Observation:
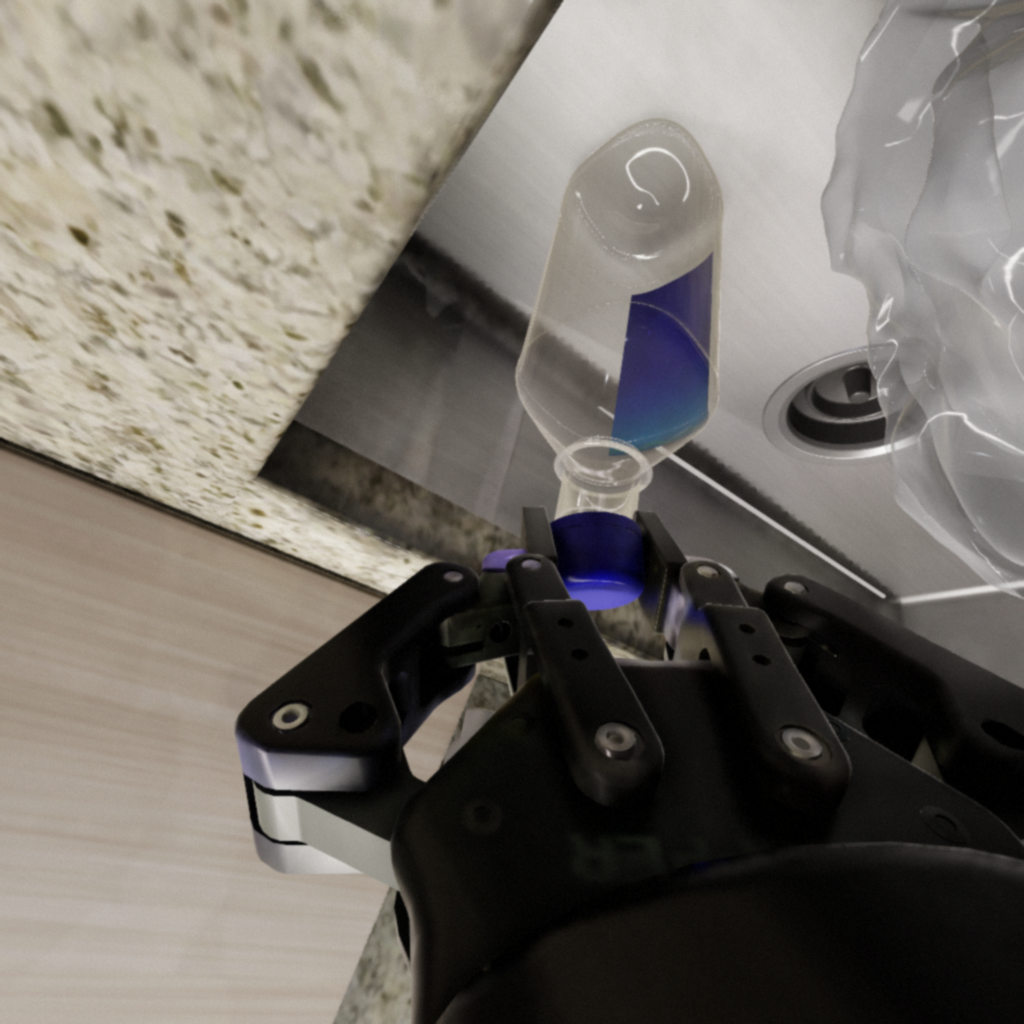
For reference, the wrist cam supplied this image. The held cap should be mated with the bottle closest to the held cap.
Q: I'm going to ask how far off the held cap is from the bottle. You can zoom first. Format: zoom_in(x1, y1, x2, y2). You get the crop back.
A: zoom_in(480, 450, 670, 640)
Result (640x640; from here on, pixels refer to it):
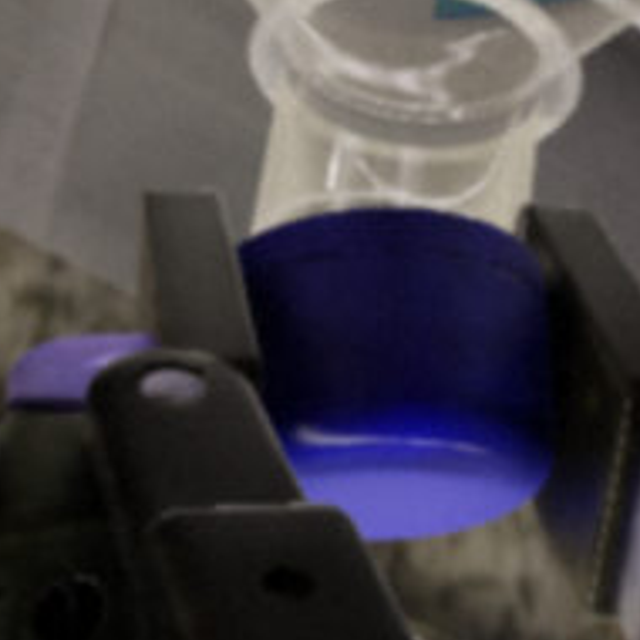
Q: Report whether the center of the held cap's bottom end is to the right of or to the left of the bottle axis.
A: Left
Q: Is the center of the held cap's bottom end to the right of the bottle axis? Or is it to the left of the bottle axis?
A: Left
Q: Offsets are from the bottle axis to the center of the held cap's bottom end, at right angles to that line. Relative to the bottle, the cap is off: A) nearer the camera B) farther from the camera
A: A
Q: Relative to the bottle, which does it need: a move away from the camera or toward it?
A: away
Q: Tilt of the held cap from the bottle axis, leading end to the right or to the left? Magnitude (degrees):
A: 11° left
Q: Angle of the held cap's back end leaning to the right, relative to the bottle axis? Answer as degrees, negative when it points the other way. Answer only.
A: +11
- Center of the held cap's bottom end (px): (372, 285)
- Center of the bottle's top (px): (384, 257)
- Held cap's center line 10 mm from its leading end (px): (379, 387)
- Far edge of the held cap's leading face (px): (362, 355)
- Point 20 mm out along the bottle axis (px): (355, 455)
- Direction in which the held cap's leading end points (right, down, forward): [0.01, -0.87, 0.49]
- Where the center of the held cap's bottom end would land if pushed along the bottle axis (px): (379, 238)
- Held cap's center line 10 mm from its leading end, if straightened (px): (357, 386)
